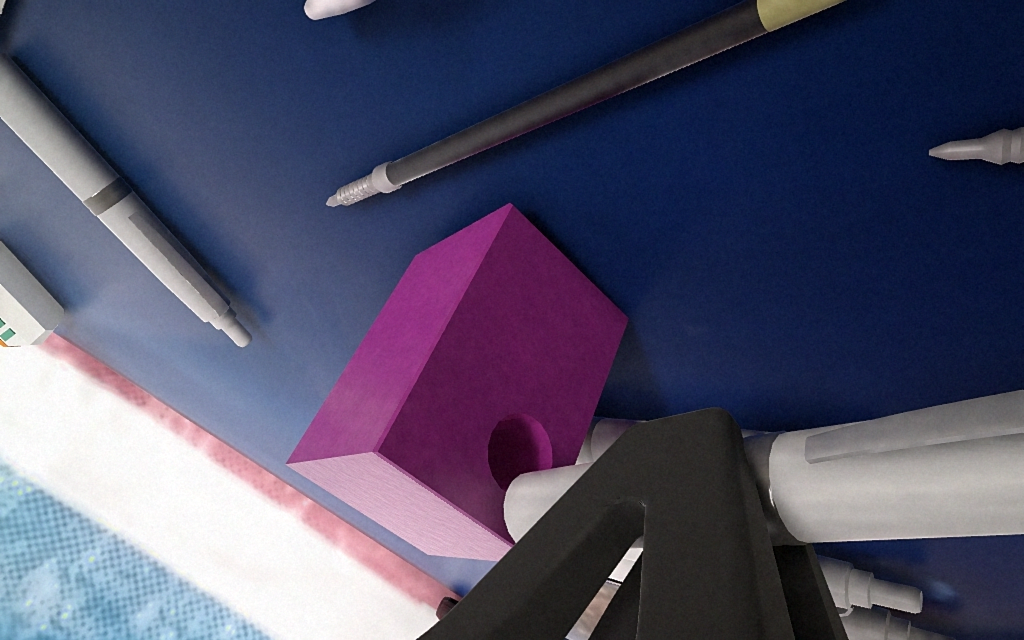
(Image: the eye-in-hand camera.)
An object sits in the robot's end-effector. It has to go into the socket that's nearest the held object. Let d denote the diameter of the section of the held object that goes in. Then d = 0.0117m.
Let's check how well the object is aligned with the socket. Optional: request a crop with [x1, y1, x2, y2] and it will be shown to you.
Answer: [370, 300, 710, 640]
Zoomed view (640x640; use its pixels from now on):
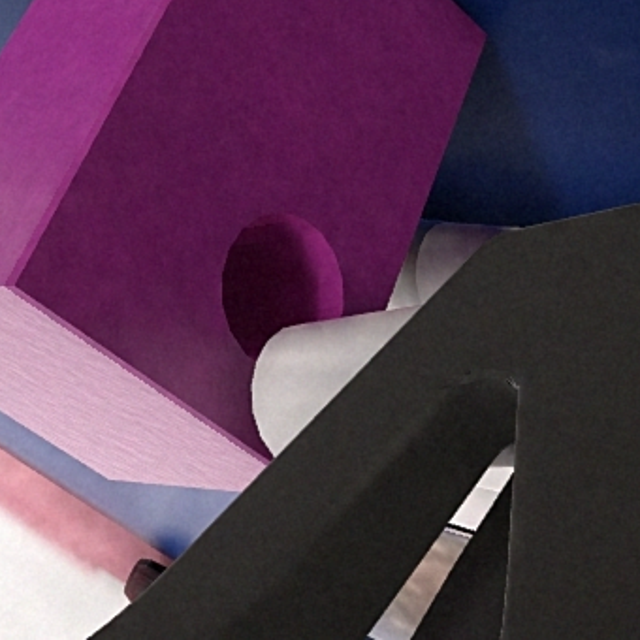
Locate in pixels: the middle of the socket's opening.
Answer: (284, 291)
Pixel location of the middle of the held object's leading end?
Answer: (304, 397)
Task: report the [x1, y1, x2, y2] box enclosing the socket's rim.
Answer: [221, 212, 343, 373]
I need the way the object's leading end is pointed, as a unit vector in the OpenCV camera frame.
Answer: [-0.66, 0.27, 0.70]
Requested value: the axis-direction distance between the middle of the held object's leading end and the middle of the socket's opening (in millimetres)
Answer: 2
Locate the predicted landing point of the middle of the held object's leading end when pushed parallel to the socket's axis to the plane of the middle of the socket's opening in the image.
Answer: (287, 397)
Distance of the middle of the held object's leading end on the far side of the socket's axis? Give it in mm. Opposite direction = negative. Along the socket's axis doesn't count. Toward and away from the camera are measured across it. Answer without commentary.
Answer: 0
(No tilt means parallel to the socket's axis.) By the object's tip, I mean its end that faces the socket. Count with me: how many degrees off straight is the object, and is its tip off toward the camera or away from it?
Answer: 3 degrees, toward the camera.
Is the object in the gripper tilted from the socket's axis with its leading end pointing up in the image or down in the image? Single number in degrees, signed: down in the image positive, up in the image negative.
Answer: 4
